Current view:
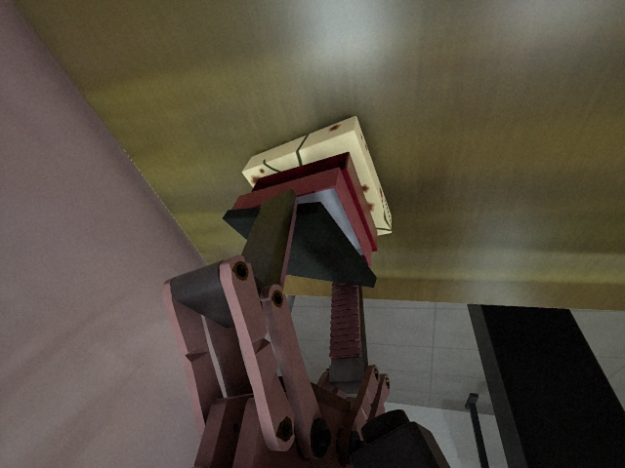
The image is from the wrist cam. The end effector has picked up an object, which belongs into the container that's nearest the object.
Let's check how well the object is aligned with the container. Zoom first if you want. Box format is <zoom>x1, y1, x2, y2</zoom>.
<zoom>200, 70, 450, 320</zoom>
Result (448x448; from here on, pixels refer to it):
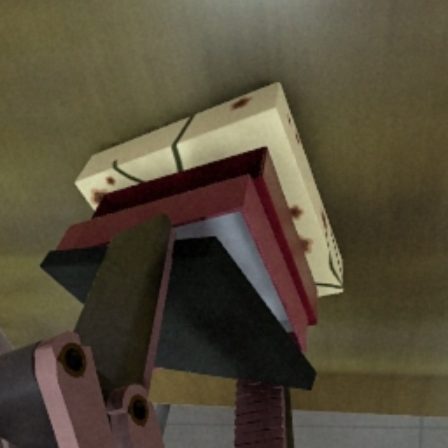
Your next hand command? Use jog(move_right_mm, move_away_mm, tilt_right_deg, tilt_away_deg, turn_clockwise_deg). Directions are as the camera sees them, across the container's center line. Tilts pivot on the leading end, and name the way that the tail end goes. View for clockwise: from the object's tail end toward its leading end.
jog(0.0, 17.3, 10, -16, 5)
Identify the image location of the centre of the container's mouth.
[183, 306]
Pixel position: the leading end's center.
[182, 310]
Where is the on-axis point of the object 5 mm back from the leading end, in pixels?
[177, 321]
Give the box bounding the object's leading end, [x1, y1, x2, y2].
[49, 234, 317, 372]
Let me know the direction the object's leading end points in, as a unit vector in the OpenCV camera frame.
[0.38, -0.81, 0.45]
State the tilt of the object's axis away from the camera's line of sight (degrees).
66
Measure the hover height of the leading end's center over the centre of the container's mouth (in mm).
17
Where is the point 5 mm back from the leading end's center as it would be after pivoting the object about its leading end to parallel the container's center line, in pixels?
[179, 320]
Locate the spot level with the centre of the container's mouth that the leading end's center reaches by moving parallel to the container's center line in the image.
[191, 278]
